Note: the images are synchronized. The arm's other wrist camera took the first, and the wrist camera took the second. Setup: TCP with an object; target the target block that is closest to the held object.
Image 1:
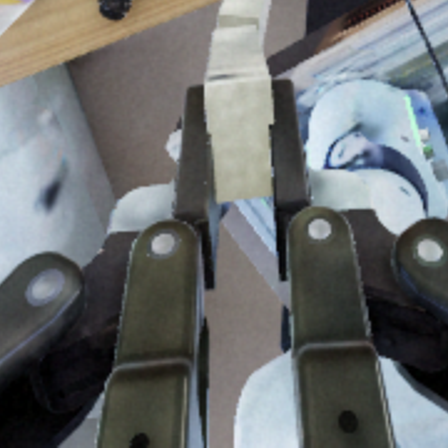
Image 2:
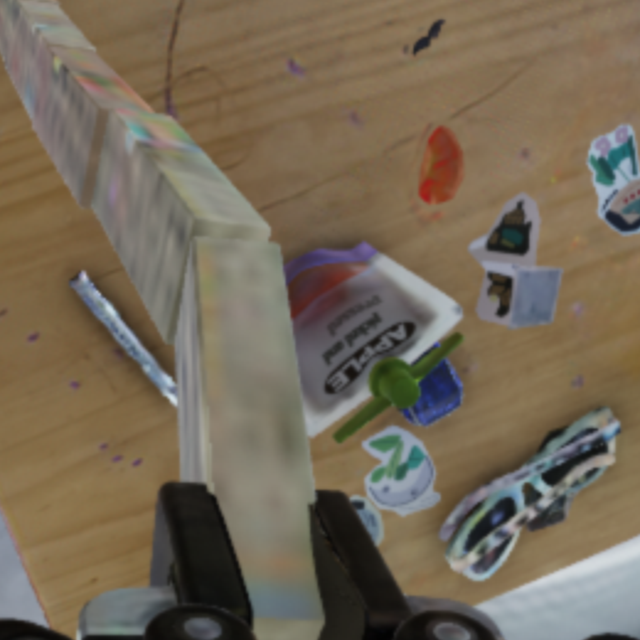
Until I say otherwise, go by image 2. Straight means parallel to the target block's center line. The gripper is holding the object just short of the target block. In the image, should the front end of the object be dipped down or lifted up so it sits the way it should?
down
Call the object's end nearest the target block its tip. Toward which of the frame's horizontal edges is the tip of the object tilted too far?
Toward the top edge
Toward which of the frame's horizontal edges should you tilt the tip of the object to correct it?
Toward the bottom edge
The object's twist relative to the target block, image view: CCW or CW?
CCW
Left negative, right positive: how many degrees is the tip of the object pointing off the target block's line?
11.1°
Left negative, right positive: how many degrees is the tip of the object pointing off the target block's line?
11.1°
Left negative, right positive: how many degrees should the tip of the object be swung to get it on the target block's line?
-11.1°
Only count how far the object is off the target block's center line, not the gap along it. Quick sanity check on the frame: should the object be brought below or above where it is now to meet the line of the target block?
Below
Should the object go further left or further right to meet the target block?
right
